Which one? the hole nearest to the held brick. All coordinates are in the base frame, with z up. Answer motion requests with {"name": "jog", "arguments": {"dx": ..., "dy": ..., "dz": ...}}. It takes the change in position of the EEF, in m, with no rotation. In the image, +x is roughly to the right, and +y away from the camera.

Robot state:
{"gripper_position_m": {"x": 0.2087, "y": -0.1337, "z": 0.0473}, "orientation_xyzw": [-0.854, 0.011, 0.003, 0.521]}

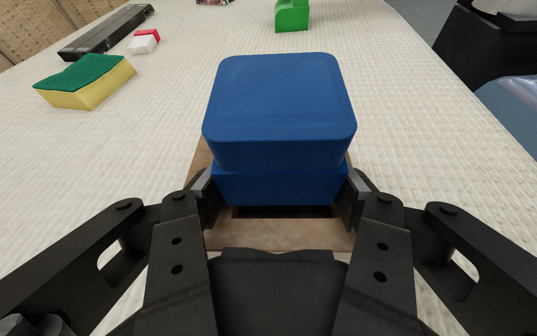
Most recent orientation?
[-0.854, 0.011, 0.003, 0.521]

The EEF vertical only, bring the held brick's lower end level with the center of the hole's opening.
{"name": "jog", "arguments": {"dx": 0.0000, "dy": 0.0000, "dz": -0.0037}}
